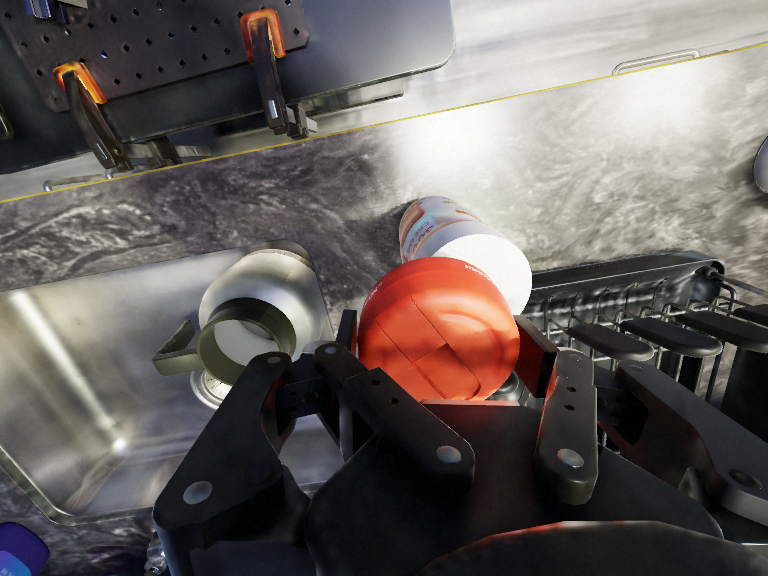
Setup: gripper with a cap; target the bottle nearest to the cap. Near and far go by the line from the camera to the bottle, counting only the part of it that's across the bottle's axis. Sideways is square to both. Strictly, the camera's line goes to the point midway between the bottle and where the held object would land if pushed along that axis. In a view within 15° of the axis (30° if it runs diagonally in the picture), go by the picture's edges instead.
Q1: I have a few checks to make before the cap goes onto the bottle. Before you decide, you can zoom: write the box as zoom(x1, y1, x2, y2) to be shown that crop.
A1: zoom(200, 160, 580, 540)
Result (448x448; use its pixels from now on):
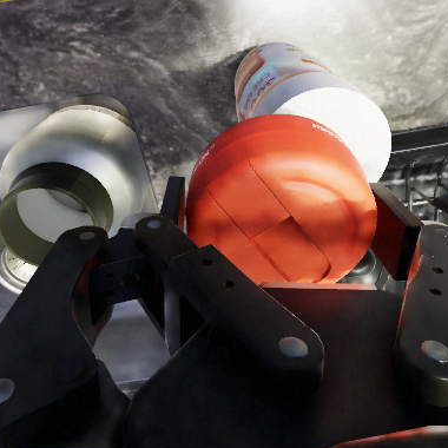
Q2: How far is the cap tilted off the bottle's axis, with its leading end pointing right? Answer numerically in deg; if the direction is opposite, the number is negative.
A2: +3.5
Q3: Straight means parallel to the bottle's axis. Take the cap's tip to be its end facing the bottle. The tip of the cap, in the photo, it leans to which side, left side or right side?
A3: right
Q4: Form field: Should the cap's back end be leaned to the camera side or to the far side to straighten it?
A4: The back end should be leaned 5.6° to the camera side.
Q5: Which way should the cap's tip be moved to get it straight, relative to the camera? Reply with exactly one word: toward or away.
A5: away
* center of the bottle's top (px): [321, 156]
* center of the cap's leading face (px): [271, 190]
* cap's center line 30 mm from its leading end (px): [281, 237]
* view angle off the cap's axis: 36.3°
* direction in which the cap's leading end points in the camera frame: [-0.01, -0.49, 0.87]
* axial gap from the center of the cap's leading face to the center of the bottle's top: 19.3 mm
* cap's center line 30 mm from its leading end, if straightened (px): [283, 230]
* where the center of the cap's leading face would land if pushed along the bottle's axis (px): [265, 171]
